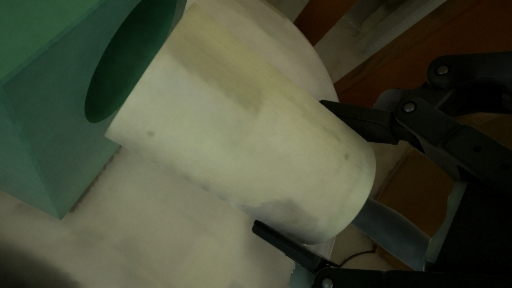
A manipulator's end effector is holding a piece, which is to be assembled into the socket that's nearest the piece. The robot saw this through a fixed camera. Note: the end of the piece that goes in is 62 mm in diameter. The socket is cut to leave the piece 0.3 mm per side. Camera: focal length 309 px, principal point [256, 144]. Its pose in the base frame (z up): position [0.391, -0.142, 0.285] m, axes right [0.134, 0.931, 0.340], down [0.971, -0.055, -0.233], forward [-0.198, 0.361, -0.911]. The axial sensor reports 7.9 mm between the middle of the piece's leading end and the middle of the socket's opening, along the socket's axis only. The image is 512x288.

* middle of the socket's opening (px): [135, 57]
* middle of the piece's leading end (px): [148, 68]
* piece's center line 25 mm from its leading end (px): [202, 104]
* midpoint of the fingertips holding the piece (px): [287, 166]
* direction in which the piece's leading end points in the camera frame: [-0.77, -0.52, -0.37]
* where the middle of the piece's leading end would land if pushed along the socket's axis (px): [130, 57]
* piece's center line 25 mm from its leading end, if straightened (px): [203, 103]
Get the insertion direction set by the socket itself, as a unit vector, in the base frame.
[-0.58, -0.82, 0.00]
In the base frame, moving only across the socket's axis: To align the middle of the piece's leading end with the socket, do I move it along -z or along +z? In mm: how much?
4.2 mm -z
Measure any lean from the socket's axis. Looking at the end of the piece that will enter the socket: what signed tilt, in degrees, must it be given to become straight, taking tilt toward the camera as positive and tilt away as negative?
-11.5°
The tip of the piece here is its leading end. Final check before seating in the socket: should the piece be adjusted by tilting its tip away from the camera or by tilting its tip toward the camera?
It should be adjusted by tilting its tip 11.5° away from the camera.
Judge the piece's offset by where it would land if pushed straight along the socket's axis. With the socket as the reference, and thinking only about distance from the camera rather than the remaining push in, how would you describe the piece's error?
Closer to the camera than the target
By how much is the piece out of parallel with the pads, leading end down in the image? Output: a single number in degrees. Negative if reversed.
-0.7
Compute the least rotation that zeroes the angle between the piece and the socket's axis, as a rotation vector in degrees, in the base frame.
[9, -7, -3]
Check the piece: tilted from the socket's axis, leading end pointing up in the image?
yes
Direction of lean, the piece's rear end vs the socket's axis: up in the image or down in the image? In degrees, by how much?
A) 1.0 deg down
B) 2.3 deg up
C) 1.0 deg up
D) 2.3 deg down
D
